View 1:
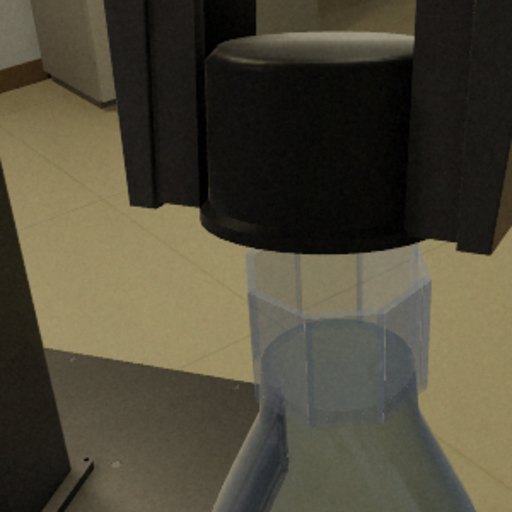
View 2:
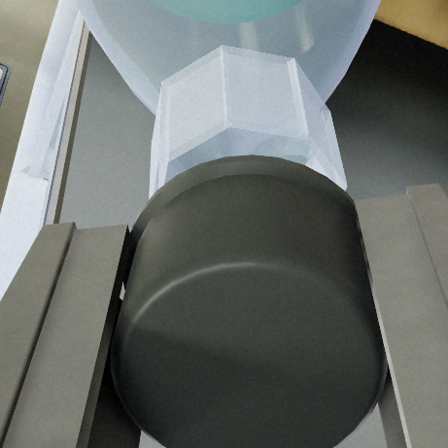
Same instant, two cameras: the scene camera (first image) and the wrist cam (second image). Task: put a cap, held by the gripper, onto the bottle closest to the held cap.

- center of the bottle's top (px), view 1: [336, 265]
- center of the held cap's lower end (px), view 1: [322, 215]
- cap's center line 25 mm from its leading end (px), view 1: [324, 50]
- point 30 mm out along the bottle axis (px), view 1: [330, 91]
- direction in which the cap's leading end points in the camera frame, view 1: [0.03, 0.94, 0.35]
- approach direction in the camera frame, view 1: [0.09, 0.84, 0.53]
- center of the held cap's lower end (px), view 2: [251, 272]
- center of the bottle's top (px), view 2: [247, 203]
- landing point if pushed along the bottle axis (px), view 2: [248, 224]
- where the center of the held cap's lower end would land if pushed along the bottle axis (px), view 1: [324, 277]

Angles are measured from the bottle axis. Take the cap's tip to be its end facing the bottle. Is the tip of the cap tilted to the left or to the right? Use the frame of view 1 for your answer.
The tip is tilted to the left.

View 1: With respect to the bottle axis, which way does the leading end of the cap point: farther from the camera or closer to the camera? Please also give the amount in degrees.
closer, 12°

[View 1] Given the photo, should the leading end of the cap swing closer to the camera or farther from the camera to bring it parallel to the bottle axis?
farther

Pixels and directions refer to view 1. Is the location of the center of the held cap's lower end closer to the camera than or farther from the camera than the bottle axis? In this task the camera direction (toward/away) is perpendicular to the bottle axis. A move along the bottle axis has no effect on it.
closer

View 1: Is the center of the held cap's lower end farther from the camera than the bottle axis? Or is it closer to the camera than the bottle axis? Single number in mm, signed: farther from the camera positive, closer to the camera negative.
-3.7
